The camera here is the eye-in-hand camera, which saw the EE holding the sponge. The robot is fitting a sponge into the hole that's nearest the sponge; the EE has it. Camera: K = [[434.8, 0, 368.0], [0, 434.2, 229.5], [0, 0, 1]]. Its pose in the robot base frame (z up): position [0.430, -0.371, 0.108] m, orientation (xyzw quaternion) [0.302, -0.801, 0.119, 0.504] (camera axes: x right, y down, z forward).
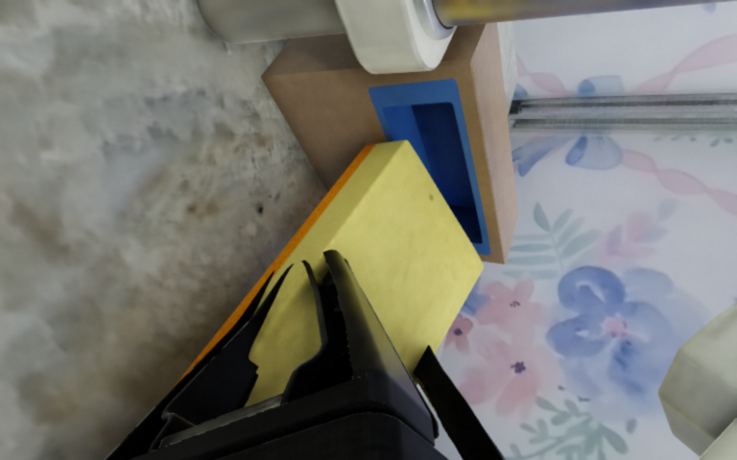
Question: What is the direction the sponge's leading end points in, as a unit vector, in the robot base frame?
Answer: [0.03, -0.97, 0.22]
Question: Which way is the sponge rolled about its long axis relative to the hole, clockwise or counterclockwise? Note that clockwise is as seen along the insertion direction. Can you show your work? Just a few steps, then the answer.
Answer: Across its leading end, its midline runs from [386, 139] to [465, 260]
Matched to the hole, that would run from [406, 141] to [448, 255]
So it's rolled about 14° counterclockwise
Answer: Counterclockwise
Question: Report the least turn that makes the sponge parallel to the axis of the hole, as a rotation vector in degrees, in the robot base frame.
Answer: [13, 0, -2]
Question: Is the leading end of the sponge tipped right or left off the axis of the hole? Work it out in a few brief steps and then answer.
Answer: Leading end at [430, 207]
30 mm back along its center line: [389, 269]
If it were straight, that would be at [405, 273]
The difference has a component of 16.2 px left
At about 2.86 px/mm, that's 16.2 / 2.86 = 5.7 mm
Its tail end leans asin(5.7 / 30) = 11° that way, so its leading end points right
Answer: Right
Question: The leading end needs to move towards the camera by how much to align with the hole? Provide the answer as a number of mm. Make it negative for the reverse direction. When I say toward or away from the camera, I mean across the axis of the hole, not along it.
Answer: 9.5
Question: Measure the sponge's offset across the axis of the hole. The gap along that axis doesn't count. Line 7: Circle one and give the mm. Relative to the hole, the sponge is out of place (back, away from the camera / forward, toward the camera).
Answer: Back, away from the camera, 9.5 mm
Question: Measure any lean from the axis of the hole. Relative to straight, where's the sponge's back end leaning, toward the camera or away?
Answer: It's leaning away from the camera.
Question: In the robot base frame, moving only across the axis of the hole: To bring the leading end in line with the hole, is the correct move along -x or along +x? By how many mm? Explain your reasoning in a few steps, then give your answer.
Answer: Move right ≈ -0.4 mm, along [-0.42, 0.00, 0.91]
Move farther from the camera ≈ -9.5 mm, along [-0.91, 0.00, -0.42]
x: -0.4 × -0.42 + -9.5 × -0.91 = 8.8 mm
Answer: 8.8 mm +x
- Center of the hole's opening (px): [438, 183]
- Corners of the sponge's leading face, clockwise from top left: [365, 140], [409, 138], [487, 265], [446, 256]
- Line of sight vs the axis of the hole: 51°
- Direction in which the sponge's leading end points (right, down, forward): [0.54, -0.76, 0.36]
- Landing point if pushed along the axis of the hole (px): [434, 198]
